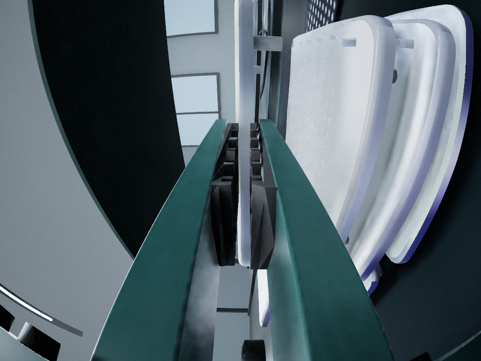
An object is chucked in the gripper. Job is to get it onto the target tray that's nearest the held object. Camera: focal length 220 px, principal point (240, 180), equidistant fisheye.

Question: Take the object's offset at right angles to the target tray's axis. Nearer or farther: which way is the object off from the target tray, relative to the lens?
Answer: Farther
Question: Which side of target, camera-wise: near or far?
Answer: Far.
